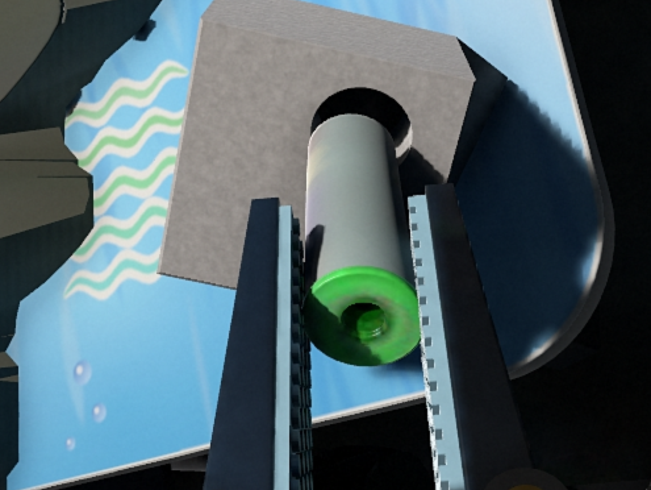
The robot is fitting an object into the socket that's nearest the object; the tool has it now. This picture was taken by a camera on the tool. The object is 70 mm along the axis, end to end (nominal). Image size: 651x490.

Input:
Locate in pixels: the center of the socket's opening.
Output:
(361,134)

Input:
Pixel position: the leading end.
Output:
(351,148)

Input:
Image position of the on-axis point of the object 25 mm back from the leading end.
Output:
(354,201)

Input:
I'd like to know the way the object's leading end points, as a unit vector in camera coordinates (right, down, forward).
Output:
[-0.02, -0.51, 0.86]

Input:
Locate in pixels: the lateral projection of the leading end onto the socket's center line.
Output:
(361,138)

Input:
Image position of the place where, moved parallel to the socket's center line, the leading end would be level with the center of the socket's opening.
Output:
(351,143)

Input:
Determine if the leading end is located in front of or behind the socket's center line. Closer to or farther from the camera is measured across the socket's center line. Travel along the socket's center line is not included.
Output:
behind

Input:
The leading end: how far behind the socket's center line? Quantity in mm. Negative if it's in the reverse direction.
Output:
2.1

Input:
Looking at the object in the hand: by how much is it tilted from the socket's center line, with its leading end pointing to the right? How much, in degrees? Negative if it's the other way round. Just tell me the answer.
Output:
-1

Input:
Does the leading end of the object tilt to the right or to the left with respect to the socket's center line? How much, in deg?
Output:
1° left

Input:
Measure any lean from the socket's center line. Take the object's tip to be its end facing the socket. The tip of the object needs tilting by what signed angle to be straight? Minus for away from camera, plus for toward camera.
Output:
-8°

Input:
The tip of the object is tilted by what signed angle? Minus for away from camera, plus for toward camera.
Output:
+8°
